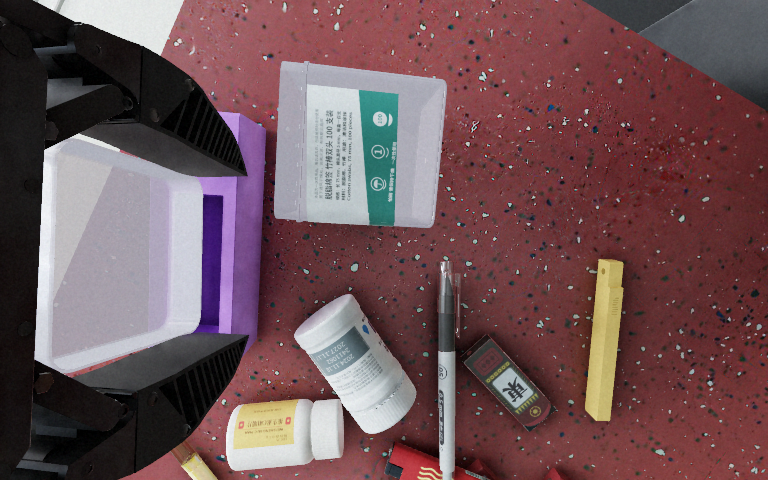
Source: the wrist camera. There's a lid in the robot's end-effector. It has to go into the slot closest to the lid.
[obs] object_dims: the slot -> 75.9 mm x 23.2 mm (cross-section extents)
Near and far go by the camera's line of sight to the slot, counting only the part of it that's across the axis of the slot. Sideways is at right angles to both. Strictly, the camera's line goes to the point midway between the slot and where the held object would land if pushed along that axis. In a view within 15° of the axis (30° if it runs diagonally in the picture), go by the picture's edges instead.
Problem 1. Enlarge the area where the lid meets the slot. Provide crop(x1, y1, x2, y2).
crop(0, 80, 310, 390)
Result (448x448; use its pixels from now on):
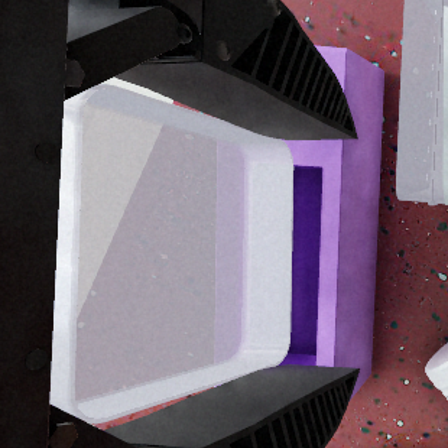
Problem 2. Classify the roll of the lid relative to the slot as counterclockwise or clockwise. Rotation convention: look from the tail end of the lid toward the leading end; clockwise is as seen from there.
counterclockwise
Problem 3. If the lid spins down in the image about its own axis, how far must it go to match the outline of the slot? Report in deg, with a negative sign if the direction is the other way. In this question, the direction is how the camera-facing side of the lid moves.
5
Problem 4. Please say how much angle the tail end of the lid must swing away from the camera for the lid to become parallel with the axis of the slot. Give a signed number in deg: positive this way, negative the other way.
-5
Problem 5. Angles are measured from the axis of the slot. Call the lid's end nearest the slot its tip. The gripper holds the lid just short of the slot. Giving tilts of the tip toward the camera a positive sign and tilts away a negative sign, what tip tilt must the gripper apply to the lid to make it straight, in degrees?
-5°
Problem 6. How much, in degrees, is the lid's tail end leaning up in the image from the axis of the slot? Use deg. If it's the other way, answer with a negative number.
11
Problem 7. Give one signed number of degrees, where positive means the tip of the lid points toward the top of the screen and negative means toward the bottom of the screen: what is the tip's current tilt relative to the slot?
-11
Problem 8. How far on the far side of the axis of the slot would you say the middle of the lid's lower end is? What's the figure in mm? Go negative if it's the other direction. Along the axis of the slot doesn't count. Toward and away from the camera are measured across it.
-3.6
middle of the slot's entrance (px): (285, 274)
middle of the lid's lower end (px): (267, 251)
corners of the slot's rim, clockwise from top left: (253, 161), (322, 167), (315, 381), (249, 377)
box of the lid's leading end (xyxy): [241, 154, 294, 350]
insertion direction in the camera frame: [-0.03, -0.12, 0.99]
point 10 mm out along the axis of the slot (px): (271, 280)
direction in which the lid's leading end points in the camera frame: [0.13, 0.04, 0.99]
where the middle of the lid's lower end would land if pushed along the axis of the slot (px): (284, 246)
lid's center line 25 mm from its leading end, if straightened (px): (225, 265)
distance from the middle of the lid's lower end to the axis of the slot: 9.7 mm
